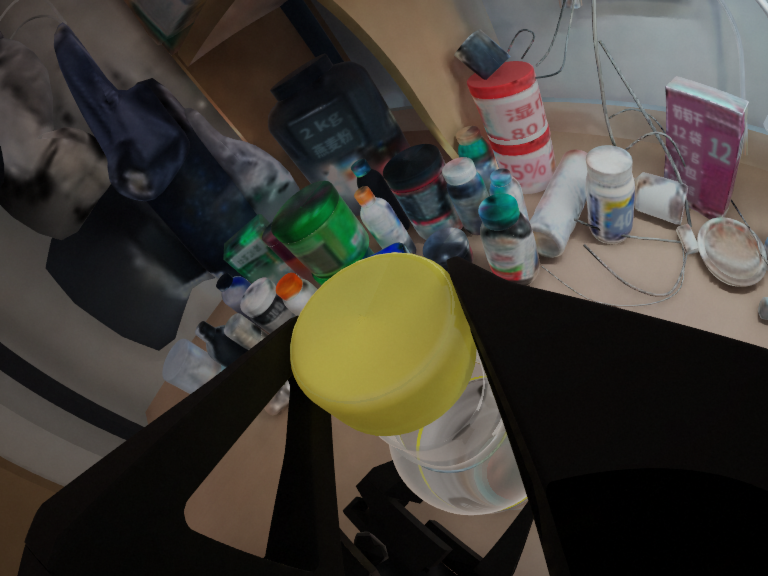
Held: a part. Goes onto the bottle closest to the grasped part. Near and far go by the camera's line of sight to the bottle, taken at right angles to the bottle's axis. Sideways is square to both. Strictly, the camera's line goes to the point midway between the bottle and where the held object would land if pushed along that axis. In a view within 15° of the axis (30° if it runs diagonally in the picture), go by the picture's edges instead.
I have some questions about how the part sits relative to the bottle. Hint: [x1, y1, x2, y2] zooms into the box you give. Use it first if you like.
[310, 250, 550, 490]
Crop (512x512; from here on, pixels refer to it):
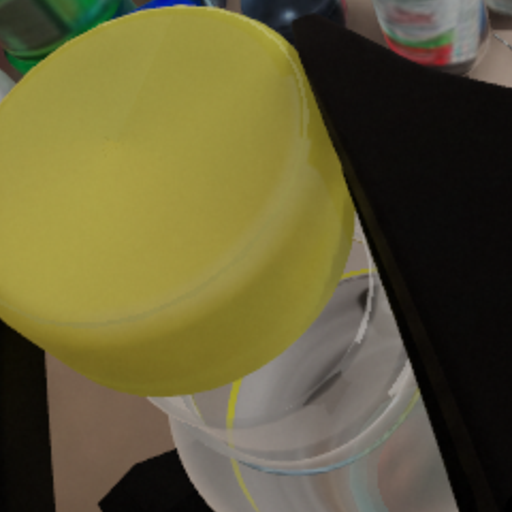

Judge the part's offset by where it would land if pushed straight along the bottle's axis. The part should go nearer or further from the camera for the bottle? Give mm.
Nearer, 4 mm.

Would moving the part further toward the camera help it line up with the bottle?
Yes

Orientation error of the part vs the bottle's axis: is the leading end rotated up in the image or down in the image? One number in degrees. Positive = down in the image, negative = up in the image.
5.5

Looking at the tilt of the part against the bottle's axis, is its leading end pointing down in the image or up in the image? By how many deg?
5.5° down

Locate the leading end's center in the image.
(182, 230)

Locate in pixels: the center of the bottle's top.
(239, 289)

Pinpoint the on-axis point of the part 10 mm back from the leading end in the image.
(149, 187)

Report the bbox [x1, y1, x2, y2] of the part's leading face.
[32, 93, 357, 399]

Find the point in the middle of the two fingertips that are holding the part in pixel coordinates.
(148, 123)

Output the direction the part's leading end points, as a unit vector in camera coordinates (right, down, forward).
[0.39, 0.63, 0.67]

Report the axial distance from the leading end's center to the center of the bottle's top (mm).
12

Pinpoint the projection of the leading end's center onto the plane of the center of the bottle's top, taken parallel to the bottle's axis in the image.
(223, 267)

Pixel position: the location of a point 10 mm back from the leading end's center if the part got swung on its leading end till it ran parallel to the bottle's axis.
(142, 193)
